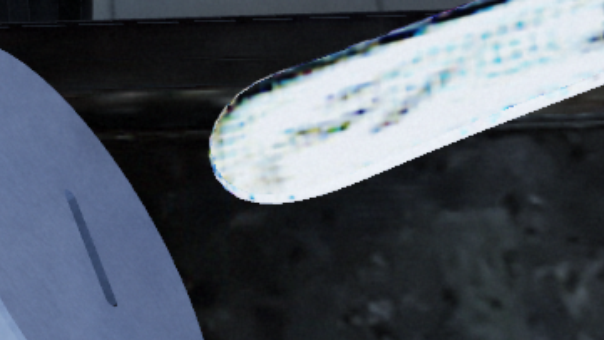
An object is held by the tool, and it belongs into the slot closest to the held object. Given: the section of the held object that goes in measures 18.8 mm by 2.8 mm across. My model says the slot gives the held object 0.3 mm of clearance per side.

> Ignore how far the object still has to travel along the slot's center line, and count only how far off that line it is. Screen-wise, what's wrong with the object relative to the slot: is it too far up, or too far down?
It's too far up on the screen.

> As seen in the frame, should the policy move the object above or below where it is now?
Below

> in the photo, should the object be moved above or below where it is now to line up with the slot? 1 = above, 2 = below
2

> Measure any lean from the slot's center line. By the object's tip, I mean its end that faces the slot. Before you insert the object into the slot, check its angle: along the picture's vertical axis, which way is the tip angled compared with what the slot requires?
Up

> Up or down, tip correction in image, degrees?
Down 11°
